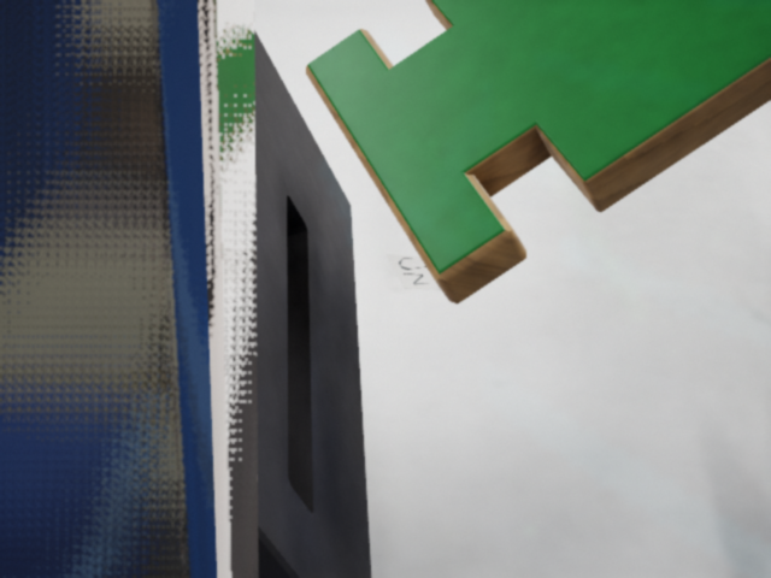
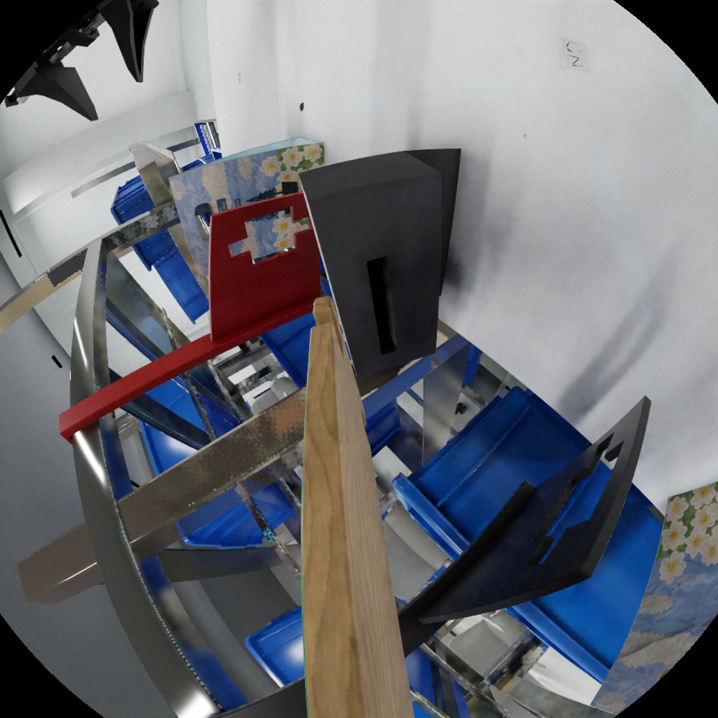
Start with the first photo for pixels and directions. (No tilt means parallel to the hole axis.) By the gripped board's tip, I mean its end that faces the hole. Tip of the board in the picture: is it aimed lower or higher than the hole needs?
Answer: lower
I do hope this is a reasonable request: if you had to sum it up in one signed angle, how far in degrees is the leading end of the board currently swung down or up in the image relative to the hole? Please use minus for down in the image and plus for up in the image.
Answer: -16°
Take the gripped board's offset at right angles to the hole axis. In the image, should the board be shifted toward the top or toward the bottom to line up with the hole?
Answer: Toward the bottom
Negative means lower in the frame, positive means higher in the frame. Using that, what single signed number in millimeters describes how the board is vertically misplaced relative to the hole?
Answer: +24.0 mm
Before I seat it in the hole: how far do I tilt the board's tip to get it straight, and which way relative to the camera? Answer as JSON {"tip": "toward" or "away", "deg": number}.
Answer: {"tip": "away", "deg": 9}
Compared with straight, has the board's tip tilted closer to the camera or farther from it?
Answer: Closer to the camera.
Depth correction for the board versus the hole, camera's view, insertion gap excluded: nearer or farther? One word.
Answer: farther
